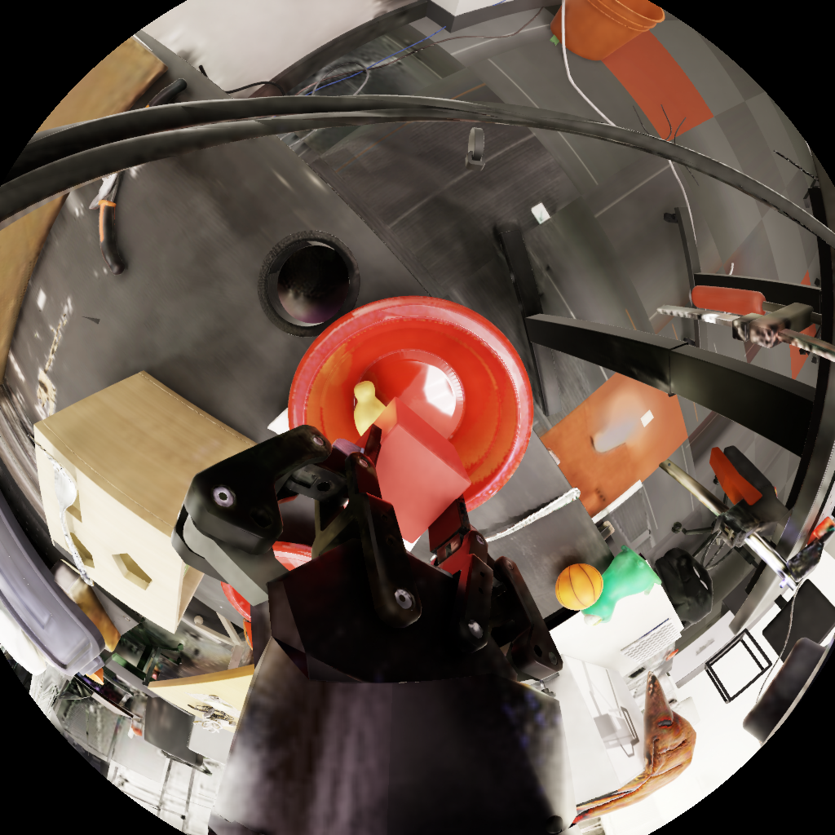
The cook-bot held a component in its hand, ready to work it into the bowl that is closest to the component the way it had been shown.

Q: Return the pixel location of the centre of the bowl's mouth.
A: [412, 430]
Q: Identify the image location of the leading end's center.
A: [401, 450]
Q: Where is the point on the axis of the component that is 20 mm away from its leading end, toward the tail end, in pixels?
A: [402, 464]
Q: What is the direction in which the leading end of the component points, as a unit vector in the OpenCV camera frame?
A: [-0.07, -0.32, 0.95]
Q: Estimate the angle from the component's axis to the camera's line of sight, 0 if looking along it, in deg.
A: 24 degrees
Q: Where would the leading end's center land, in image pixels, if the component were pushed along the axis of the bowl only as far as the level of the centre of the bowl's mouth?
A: [400, 432]
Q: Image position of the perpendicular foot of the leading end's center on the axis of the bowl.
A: [415, 448]
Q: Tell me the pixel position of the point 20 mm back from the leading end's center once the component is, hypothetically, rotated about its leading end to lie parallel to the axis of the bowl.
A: [402, 466]
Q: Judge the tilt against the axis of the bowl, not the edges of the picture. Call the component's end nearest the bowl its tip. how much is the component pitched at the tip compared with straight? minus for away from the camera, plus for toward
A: -3°
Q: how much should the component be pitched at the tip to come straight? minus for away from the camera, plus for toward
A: +3°
